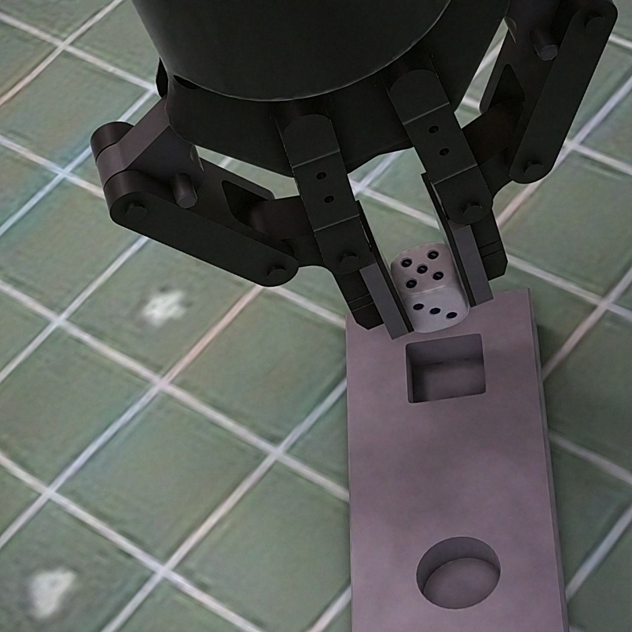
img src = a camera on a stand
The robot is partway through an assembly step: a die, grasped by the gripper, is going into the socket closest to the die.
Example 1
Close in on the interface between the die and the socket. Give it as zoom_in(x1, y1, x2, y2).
zoom_in(360, 240, 570, 450)
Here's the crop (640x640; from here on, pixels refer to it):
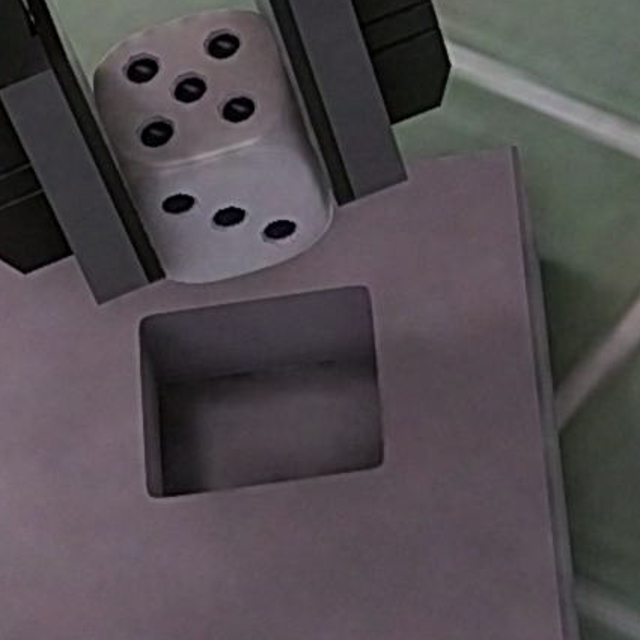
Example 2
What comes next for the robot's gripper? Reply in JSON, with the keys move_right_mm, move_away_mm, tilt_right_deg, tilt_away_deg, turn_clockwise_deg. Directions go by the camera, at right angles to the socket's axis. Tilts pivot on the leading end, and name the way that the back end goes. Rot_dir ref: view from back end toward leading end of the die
{"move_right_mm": -2.3, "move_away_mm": -3.7, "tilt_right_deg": 5, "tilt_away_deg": 2, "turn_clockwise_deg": 7}
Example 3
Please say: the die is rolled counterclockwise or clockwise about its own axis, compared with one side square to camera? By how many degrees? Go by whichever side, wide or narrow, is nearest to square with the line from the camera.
Clockwise, 7 deg
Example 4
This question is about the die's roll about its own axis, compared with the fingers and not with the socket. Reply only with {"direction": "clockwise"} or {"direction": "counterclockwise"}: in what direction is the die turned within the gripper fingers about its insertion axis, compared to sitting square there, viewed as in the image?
{"direction": "clockwise"}
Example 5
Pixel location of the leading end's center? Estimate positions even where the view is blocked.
[236, 203]
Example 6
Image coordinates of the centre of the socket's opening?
[259, 390]
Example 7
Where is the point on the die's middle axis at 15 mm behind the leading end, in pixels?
[196, 104]
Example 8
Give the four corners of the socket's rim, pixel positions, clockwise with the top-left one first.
[137, 316], [370, 282], [385, 467], [146, 500]
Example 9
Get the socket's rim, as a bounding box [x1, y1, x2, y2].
[137, 282, 385, 500]
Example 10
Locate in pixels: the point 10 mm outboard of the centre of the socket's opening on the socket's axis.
[241, 323]
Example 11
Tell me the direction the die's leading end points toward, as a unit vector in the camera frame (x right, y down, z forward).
[0.29, 0.58, 0.76]
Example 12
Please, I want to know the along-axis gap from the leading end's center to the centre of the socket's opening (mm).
22.3 mm
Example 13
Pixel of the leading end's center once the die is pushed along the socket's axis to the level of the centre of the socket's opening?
[275, 355]
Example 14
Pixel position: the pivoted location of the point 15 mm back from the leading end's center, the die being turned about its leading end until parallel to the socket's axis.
[208, 95]
